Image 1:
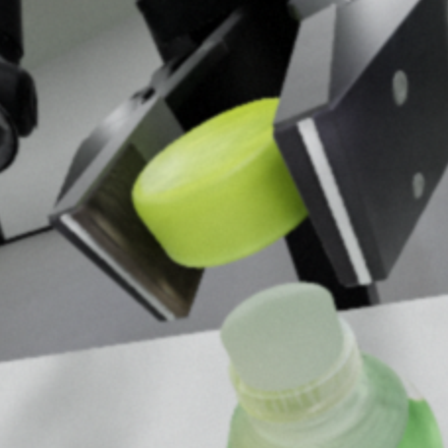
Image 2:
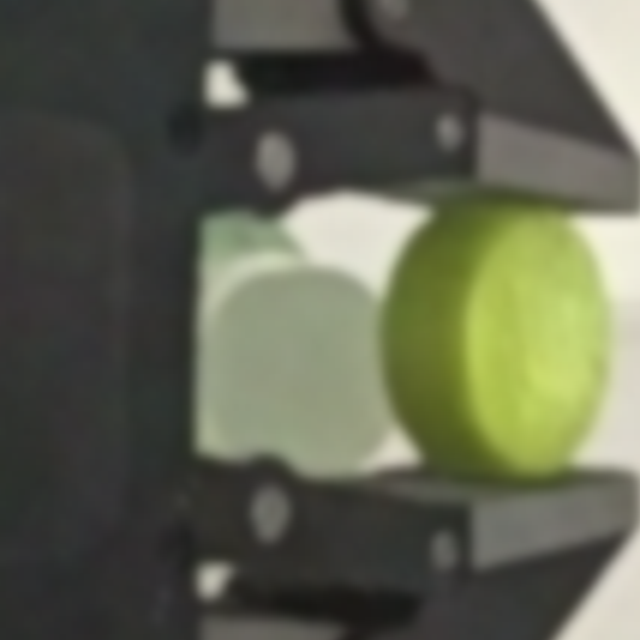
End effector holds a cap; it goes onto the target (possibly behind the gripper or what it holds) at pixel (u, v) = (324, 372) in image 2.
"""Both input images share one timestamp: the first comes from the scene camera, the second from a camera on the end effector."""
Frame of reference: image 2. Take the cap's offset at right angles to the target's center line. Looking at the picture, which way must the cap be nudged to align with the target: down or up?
Down
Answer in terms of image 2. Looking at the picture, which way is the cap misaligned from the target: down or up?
Up
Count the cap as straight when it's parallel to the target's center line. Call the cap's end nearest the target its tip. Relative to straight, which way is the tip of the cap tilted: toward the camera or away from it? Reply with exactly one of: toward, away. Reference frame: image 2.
toward
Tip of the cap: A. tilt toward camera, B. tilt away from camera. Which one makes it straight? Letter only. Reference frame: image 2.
B
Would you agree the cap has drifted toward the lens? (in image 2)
No
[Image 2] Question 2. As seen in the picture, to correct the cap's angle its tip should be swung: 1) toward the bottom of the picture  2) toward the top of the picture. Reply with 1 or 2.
1
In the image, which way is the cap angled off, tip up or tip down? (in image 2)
Tip up
